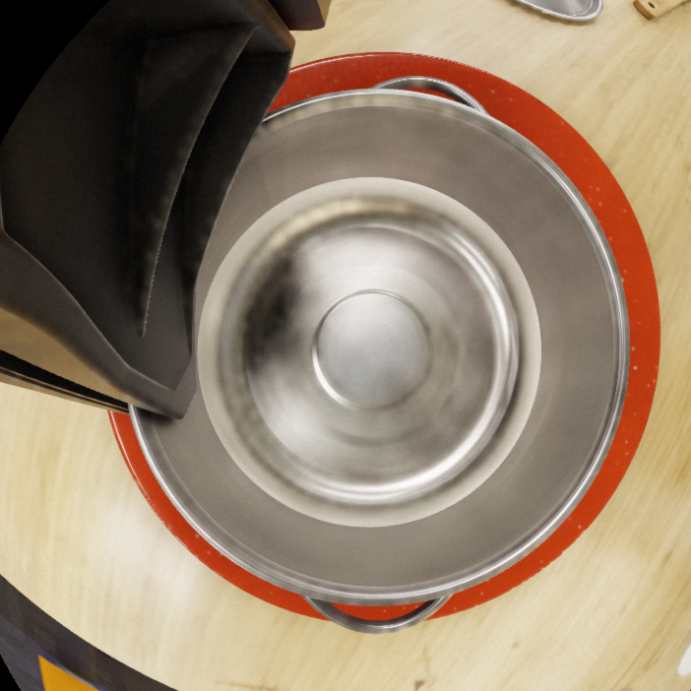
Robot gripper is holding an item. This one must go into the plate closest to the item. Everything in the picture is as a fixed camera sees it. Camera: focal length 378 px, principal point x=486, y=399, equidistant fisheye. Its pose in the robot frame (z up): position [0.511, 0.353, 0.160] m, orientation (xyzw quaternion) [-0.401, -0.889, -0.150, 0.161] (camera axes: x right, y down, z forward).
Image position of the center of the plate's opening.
x=420, y=330
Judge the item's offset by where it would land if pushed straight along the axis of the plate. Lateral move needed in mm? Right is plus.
18.4 mm
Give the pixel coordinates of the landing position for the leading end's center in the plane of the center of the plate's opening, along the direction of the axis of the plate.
x=371, y=349
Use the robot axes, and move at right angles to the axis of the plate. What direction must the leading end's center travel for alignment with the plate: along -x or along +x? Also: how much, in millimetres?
-x, 17.4 mm
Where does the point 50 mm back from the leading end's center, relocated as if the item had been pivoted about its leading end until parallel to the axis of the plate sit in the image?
x=402, y=352
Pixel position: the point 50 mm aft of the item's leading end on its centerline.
x=401, y=332
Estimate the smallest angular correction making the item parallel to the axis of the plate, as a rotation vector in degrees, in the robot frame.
[-4, 4, 0]
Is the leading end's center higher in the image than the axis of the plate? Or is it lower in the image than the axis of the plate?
lower
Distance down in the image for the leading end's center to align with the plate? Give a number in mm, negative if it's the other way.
-6.6
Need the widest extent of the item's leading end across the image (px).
282 px
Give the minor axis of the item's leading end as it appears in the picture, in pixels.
275 px
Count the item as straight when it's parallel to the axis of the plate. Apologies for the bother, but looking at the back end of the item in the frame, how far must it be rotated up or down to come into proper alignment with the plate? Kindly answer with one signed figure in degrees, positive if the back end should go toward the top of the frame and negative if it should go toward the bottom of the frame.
-5°
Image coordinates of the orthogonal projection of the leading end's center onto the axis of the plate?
x=425, y=329
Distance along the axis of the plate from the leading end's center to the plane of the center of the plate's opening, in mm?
Unclear from nearly end-on: probably 2 to 17 mm. A look from the side would help.
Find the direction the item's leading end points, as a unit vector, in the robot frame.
[0.06, 0.06, -1.00]
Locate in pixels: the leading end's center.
x=373, y=349
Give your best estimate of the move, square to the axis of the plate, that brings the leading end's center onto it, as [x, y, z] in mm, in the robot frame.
[-17.4, 8.9, 0.0]
